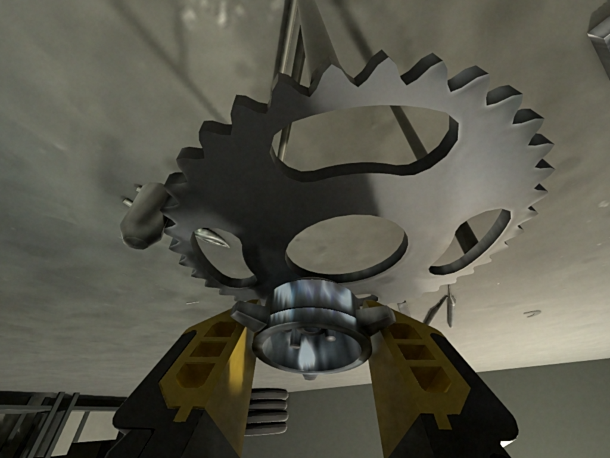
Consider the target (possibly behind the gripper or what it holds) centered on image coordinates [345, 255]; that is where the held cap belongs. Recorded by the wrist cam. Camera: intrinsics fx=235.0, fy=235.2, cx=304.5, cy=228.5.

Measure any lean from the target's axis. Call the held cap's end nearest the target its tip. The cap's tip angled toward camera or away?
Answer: away
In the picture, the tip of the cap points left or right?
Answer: right
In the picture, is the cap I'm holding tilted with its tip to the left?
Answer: No
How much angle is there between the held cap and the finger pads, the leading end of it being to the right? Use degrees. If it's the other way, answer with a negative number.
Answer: +1
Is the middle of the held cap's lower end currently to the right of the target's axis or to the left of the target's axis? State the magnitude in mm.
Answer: left, 19.9 mm
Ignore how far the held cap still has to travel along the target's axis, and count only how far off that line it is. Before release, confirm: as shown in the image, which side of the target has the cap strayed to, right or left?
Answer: Left
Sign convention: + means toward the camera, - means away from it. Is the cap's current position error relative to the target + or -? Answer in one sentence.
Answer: The error is -.
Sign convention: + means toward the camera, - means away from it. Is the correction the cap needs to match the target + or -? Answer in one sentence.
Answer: The correction is +.
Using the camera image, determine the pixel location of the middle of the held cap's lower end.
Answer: (312, 299)
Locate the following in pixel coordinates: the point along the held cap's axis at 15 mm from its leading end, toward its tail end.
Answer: (311, 324)
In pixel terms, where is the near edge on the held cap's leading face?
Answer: (307, 275)
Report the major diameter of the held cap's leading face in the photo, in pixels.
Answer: 76 px
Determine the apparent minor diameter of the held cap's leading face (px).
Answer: 44 px
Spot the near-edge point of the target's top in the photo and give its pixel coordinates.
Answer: (347, 61)
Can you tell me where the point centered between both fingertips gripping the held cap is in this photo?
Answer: (311, 305)
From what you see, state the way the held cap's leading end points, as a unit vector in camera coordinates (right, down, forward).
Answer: [0.04, -0.64, 0.77]
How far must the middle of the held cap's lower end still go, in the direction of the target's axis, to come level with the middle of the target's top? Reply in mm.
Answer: 7.0 mm
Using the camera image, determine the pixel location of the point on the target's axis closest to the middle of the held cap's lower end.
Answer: (347, 268)
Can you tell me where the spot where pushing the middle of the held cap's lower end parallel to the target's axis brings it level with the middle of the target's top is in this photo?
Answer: (311, 288)
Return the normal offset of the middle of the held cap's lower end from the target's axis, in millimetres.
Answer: 37.2 mm
